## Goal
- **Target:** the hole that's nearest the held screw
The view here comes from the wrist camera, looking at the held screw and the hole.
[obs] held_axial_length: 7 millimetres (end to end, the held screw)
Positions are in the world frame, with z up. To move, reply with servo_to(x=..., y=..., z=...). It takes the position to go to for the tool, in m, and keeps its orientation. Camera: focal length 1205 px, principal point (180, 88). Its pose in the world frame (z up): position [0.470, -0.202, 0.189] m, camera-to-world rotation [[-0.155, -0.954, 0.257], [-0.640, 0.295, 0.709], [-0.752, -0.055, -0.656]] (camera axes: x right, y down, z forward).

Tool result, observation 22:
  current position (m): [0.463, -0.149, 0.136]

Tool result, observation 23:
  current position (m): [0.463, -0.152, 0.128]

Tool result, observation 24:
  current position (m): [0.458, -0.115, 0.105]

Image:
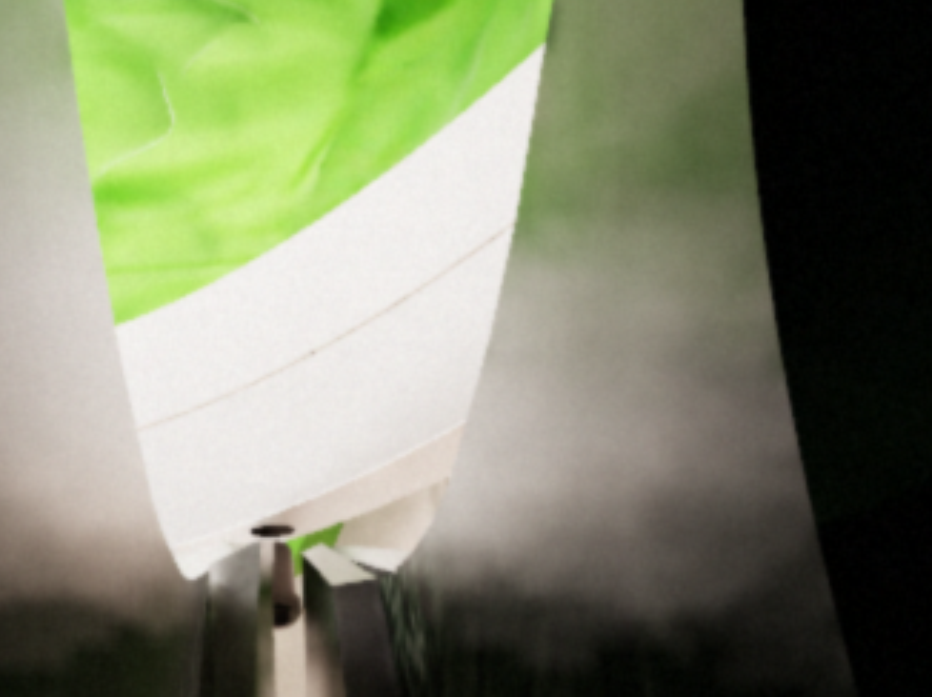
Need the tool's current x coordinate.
0.458

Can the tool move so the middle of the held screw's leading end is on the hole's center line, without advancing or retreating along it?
servo_to(x=0.458, y=-0.116, z=0.105)

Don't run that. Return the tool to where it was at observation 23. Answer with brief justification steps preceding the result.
Now at [0.458, -0.115, 0.105]
Move by [0.005, -0.037, 0.023]
x: 0.458 + 0.005 = 0.463
y: -0.115 - 0.037 = -0.152
z: 0.105 + 0.023 = 0.128
=> servo_to(x=0.463, y=-0.152, z=0.128)
